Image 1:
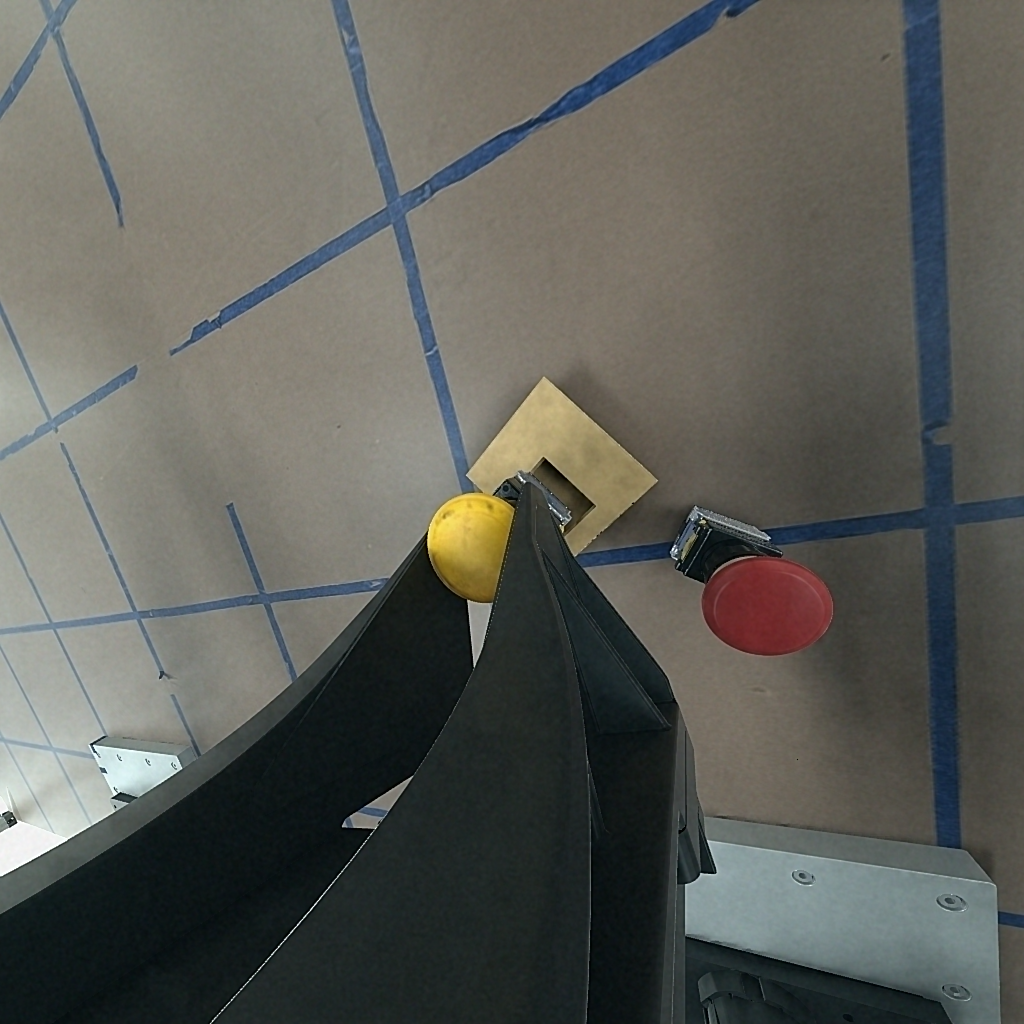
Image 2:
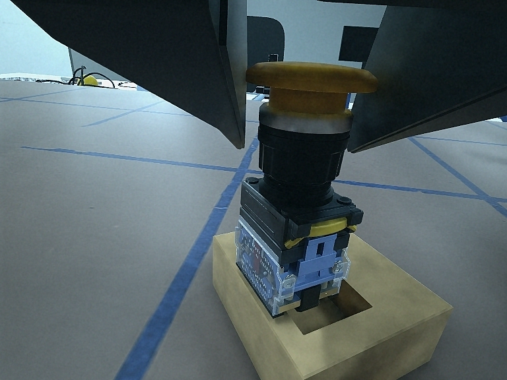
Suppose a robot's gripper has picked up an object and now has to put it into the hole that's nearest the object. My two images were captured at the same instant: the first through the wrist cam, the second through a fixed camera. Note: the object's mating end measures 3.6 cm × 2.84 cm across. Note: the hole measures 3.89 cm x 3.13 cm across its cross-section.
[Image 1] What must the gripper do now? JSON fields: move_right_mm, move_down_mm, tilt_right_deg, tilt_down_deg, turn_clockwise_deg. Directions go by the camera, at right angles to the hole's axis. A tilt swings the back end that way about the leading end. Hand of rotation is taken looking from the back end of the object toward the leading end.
{"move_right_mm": 9.0, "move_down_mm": -4.4, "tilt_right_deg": 0, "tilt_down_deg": 1, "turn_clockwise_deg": 0}
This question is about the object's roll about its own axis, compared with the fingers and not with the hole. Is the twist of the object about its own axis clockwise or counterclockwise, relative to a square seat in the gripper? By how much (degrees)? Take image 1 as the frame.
Counterclockwise, 25 degrees
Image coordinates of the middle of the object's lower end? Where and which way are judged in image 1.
(533, 509)
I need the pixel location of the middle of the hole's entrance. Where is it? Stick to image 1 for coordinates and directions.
(550, 501)
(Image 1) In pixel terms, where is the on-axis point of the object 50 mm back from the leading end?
(502, 531)
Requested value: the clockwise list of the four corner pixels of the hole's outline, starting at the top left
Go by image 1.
(543, 456), (596, 506), (556, 544), (507, 497)
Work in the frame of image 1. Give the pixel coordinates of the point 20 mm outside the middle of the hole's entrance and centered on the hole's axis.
(542, 508)
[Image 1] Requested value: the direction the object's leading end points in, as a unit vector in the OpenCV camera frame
[0.31, -0.19, 0.93]
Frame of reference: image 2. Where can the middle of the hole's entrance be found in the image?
(308, 284)
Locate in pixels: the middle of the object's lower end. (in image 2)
(284, 279)
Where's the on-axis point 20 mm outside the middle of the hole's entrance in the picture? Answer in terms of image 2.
(315, 242)
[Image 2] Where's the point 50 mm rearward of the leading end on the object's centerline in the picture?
(299, 159)
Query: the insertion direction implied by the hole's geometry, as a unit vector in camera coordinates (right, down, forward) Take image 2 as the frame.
[-0.06, 0.91, 0.42]
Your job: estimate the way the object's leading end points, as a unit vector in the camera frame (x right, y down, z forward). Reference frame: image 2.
[-0.06, 0.91, 0.40]
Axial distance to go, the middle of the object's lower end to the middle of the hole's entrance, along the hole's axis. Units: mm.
2.3 mm
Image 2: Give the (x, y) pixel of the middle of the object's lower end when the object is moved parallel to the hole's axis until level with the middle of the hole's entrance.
(283, 283)
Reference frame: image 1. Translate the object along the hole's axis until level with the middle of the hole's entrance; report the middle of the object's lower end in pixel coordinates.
(534, 508)
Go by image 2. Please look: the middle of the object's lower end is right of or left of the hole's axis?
Left
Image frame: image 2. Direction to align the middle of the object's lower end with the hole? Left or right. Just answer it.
Right
